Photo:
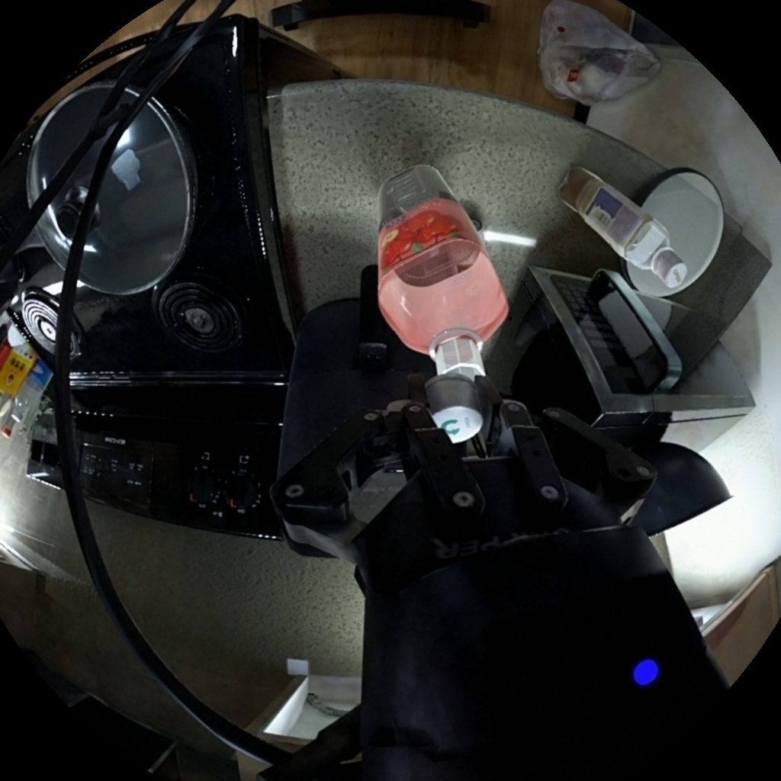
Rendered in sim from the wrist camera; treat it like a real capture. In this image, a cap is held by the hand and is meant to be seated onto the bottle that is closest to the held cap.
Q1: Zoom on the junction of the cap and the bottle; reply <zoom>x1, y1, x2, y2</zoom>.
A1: <zoom>390, 340, 510, 460</zoom>
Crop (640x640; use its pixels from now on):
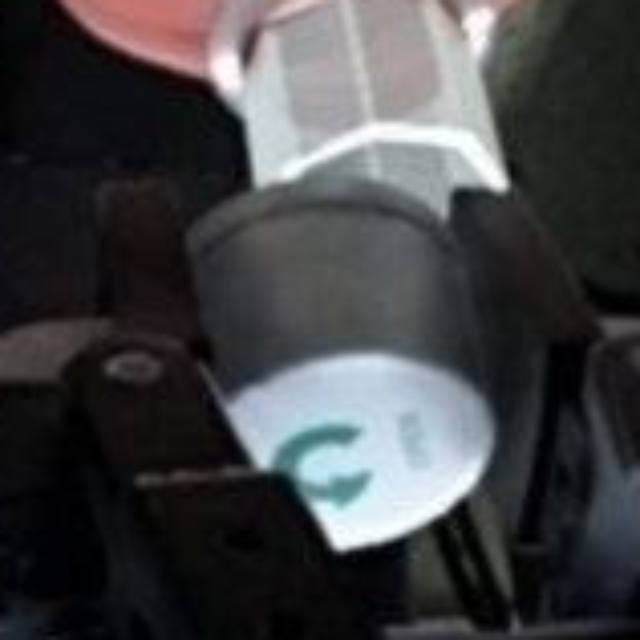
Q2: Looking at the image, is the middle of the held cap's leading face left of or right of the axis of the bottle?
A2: Left
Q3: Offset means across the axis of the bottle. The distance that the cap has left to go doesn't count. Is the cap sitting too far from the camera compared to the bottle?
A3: Yes
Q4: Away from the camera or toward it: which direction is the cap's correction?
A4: Toward the camera.
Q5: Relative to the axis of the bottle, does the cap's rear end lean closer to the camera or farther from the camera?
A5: Closer
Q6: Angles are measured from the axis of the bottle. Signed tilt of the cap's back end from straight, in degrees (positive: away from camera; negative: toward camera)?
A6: -9°
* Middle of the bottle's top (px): x=384, y=206
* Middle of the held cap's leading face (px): x=312, y=284
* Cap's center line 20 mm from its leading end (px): x=339, y=434
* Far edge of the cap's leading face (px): x=332, y=381
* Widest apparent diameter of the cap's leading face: 299 px
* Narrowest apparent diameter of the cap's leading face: 210 px
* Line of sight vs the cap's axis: 47 degrees
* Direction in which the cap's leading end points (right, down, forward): [0.00, -0.71, 0.71]
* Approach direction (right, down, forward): [-0.02, -0.81, 0.58]
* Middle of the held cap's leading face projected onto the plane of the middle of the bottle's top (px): x=305, y=238
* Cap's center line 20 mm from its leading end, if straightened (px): x=338, y=454
